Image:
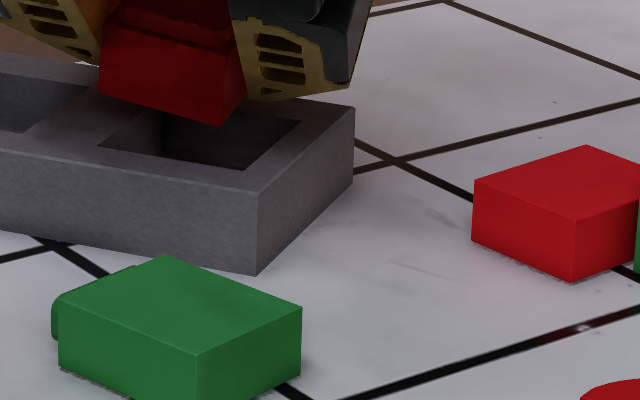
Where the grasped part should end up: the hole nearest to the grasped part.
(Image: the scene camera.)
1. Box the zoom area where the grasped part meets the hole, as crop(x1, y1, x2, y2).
crop(20, 0, 390, 370)
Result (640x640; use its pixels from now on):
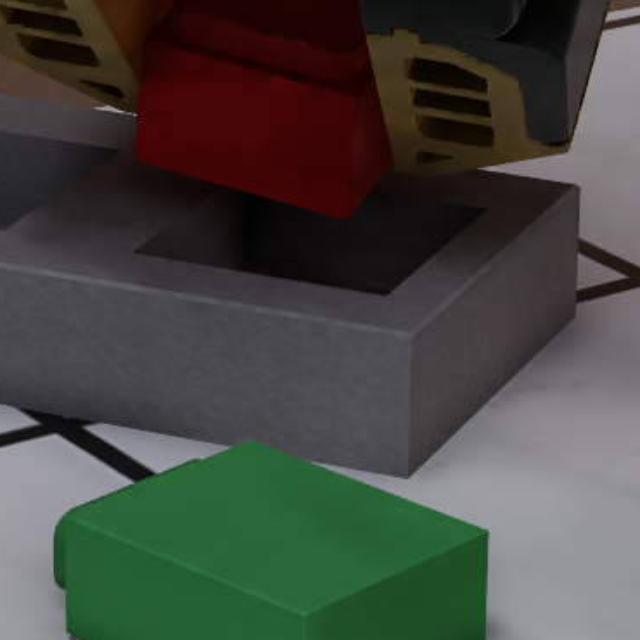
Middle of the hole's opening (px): (313, 230)
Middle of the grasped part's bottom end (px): (283, 137)
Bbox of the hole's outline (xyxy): [131, 170, 488, 296]
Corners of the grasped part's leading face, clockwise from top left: (224, 57), (430, 114), (346, 221), (133, 160)
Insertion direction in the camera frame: [-0.03, 0.93, 0.37]
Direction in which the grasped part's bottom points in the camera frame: [-0.10, 0.82, 0.56]
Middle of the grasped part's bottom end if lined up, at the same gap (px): (313, 181)
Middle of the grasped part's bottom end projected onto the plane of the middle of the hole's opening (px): (283, 185)
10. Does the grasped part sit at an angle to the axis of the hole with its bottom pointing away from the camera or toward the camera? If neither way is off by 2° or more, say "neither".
Away
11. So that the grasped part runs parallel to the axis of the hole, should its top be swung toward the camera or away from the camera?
Away
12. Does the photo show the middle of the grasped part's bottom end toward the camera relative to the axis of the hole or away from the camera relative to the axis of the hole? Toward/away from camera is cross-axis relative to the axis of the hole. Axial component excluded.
Away
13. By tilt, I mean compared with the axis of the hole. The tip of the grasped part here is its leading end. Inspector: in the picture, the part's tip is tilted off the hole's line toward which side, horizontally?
Left
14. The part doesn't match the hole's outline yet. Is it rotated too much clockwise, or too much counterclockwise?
It's rotated too much counterclockwise.
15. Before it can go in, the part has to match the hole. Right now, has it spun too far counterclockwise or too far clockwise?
counterclockwise
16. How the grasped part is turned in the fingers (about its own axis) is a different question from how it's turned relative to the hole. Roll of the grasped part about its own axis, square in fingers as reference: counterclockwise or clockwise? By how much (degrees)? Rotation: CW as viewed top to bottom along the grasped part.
8.3° clockwise
